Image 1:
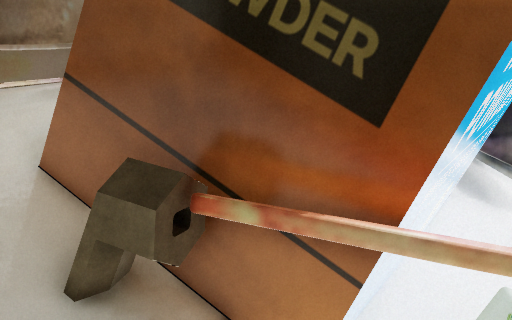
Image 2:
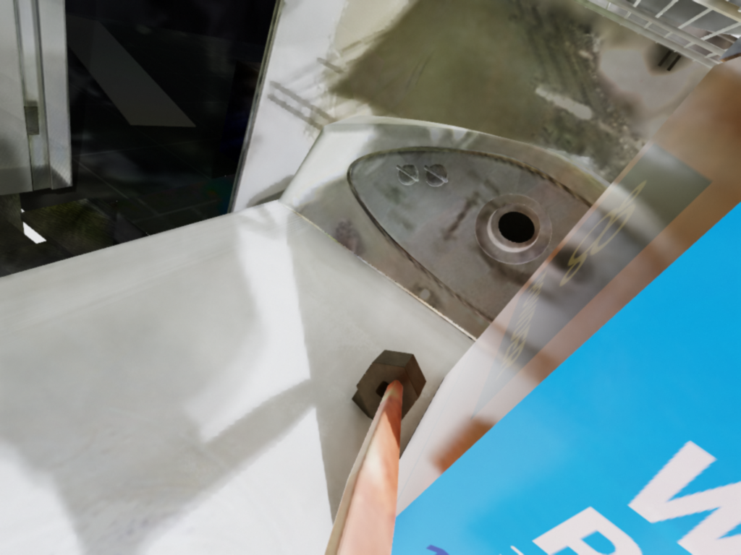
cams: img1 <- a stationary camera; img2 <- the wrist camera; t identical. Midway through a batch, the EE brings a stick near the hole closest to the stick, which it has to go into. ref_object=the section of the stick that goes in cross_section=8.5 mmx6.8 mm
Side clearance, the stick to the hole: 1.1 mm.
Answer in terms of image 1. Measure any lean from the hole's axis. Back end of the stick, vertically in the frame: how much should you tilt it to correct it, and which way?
6°, down

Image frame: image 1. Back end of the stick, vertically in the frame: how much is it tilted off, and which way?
6°, up

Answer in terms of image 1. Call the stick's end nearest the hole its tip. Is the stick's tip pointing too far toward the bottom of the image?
Yes

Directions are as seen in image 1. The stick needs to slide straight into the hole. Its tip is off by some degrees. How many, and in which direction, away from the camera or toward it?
7 degrees, toward the camera.

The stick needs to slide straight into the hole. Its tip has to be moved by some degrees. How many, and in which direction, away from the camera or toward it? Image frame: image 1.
7 degrees, away from the camera.

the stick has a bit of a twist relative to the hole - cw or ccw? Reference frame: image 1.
cw

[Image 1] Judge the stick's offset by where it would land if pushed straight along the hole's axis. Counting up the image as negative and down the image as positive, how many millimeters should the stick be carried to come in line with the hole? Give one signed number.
+7.4 mm

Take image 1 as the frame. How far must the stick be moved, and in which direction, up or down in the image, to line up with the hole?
7.4 mm down
